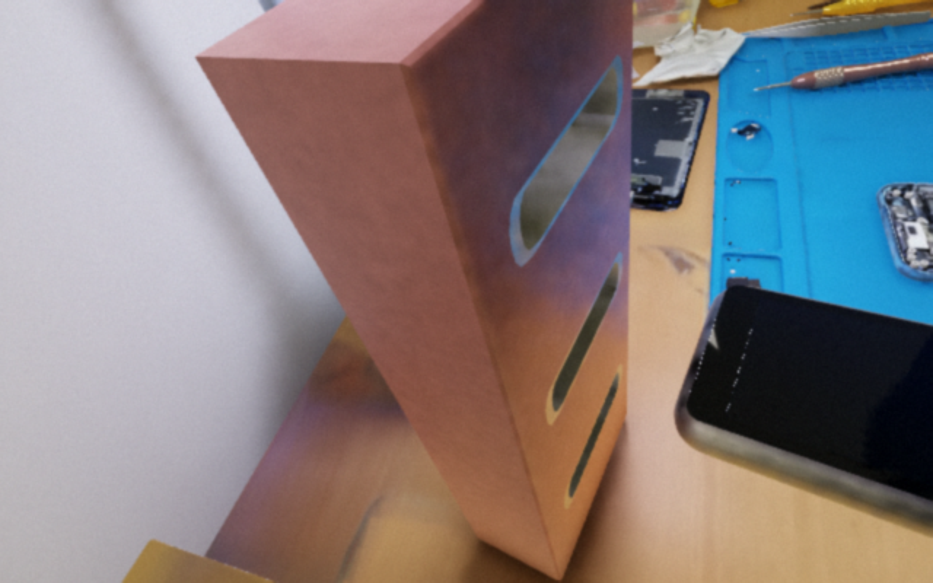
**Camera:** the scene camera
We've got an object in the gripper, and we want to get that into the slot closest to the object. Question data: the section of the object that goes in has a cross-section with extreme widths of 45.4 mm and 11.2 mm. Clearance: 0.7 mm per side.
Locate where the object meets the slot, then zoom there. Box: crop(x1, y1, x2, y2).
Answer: crop(393, 30, 933, 570)
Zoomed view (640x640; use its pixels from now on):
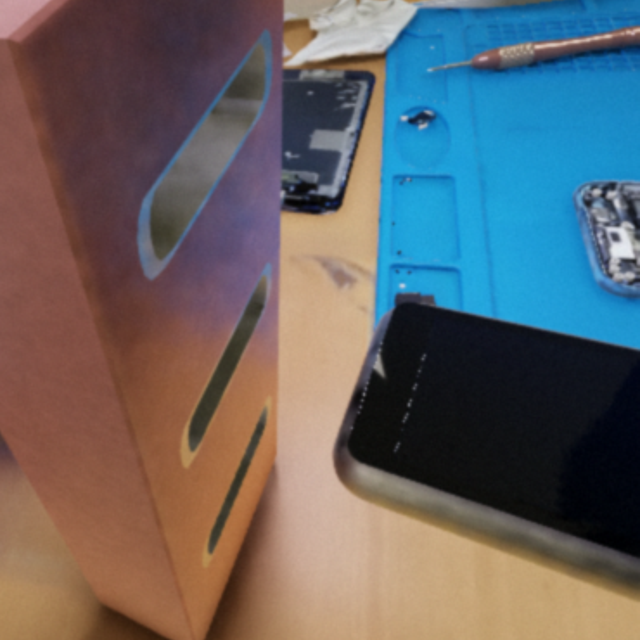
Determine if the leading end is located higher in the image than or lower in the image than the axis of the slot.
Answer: higher
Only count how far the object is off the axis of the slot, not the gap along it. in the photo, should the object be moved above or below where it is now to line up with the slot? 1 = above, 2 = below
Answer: 2
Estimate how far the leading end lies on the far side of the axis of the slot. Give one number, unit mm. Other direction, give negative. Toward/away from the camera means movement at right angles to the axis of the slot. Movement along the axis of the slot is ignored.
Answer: -0.7
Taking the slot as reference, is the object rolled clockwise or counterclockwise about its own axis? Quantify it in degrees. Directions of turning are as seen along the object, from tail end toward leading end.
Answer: 0 degrees
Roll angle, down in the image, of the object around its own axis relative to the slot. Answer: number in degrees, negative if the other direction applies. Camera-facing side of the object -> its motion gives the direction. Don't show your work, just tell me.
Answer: 0
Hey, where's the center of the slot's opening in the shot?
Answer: (231,358)
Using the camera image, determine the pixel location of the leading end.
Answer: (355,383)
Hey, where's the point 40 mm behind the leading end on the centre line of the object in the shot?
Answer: (607,455)
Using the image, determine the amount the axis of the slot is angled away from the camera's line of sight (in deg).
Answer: 76 degrees
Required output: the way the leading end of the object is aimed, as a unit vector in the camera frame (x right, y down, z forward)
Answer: [-0.84, -0.24, 0.49]
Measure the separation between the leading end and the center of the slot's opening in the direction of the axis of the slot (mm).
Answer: 25.3 mm
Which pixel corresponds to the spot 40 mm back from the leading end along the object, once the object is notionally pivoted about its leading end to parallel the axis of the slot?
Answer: (607,453)
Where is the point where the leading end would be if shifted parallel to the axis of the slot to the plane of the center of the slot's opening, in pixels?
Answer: (232,349)
